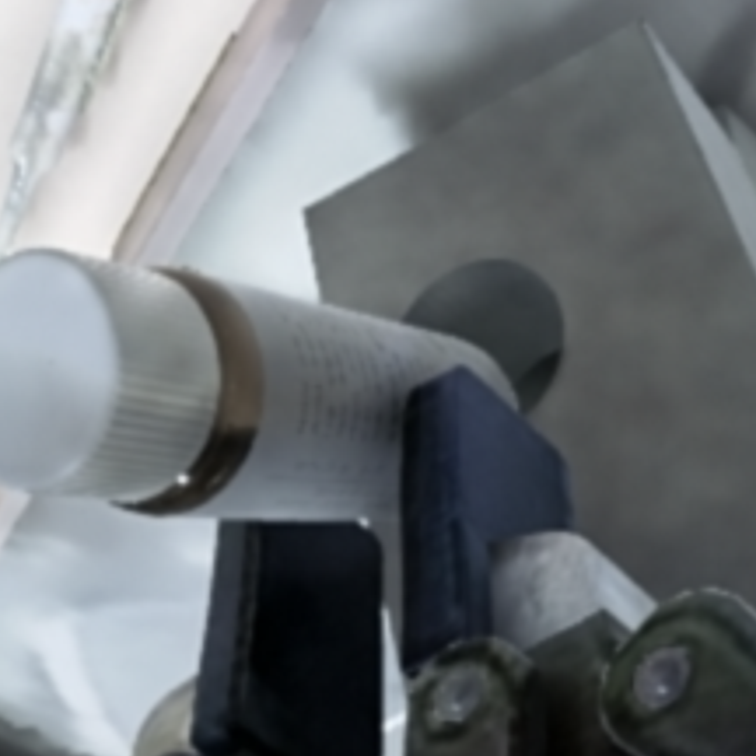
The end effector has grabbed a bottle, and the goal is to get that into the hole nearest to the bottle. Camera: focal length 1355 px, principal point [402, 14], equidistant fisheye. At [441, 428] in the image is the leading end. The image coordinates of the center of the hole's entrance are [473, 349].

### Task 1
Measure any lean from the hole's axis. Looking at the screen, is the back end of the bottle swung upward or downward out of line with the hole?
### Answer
downward
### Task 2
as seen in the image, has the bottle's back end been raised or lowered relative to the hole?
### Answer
it's been lowered.
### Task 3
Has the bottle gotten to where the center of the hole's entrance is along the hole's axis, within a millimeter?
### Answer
No
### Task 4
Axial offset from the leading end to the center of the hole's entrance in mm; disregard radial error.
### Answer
17.0 mm
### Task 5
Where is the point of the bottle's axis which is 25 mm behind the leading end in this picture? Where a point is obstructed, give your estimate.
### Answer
[341, 416]
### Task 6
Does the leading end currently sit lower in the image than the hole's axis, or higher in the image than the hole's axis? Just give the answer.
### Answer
Lower
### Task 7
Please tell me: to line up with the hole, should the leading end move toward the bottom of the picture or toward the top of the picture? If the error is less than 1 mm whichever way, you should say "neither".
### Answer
Up
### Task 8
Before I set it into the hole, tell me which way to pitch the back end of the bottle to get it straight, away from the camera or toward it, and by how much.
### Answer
Away from the camera by 11.1°
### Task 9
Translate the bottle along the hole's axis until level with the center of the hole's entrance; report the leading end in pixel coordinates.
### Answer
[501, 464]
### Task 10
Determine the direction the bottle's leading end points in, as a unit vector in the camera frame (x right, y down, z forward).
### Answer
[0.48, 0.31, 0.82]
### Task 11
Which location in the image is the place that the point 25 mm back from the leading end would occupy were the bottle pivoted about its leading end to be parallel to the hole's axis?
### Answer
[334, 362]
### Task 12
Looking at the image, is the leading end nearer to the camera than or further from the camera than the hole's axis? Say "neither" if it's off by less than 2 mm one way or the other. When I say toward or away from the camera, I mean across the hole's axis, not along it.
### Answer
Nearer
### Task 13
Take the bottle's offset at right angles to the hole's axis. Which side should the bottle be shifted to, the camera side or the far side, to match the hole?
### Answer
The far side, 15.2 mm.
